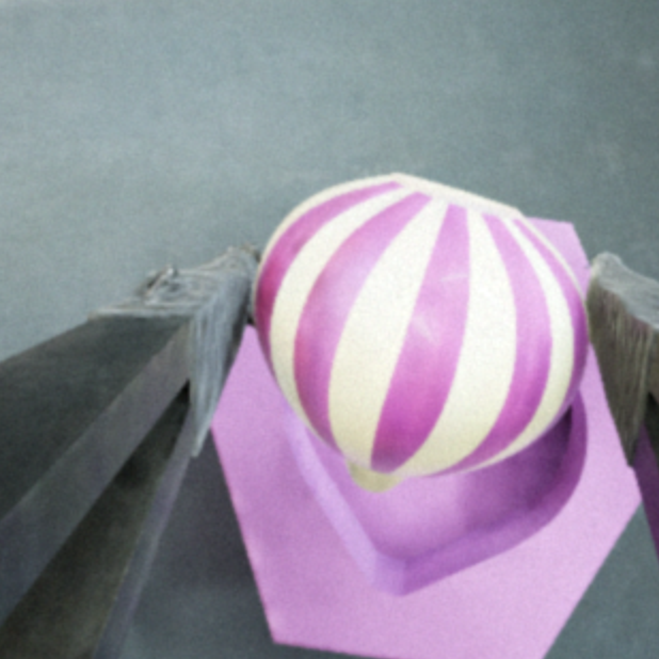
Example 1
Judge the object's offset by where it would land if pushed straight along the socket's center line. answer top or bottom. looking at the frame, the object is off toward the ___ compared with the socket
top
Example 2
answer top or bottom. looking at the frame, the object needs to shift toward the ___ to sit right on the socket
bottom
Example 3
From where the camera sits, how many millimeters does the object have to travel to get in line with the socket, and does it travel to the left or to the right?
3 mm, to the right
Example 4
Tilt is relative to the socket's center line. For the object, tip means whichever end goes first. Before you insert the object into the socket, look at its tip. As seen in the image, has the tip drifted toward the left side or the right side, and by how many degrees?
The left side, 2 degrees
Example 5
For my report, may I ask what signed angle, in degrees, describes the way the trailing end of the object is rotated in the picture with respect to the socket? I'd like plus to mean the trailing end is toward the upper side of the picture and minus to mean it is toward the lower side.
-11°
